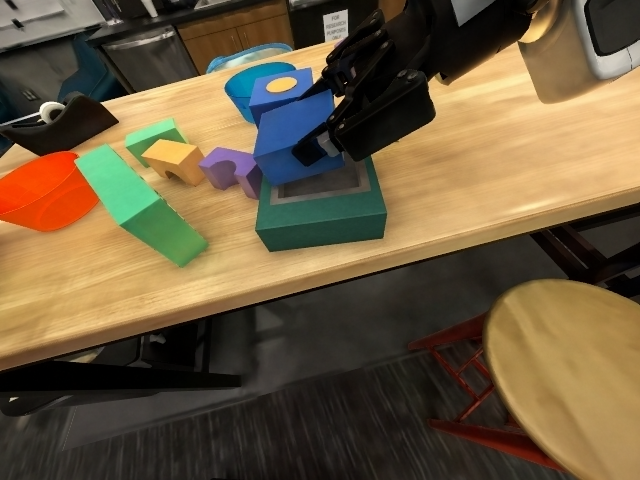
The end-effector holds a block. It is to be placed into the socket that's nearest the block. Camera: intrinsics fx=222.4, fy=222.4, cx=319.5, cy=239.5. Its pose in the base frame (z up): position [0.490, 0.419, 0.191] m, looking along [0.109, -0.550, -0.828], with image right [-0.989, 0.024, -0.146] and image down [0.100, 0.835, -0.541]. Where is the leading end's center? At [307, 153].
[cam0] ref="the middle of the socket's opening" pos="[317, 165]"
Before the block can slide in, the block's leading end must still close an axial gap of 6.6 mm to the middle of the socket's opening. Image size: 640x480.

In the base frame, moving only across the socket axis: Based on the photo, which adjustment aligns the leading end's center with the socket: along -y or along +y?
+y
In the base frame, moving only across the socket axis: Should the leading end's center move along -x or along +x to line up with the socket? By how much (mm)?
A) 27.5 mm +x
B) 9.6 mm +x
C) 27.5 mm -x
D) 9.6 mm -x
D
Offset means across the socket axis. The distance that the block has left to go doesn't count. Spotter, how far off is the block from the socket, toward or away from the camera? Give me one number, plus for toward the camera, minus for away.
-14.1 mm
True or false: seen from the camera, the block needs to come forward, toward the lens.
True
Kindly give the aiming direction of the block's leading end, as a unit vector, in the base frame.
[-0.17, -0.01, -0.99]
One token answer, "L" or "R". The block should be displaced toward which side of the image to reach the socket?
R
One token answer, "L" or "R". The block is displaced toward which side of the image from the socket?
L
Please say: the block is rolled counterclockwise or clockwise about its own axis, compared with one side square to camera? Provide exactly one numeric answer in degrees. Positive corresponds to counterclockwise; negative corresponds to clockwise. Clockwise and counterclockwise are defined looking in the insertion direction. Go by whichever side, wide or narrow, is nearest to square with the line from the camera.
-14
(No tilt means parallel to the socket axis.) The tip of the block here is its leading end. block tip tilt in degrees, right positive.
10
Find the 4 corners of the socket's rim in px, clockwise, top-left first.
[281, 148], [351, 137], [362, 186], [277, 198]
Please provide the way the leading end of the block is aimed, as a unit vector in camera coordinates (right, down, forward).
[0.31, 0.51, 0.80]
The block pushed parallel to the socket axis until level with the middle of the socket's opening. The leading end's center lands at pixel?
[308, 159]
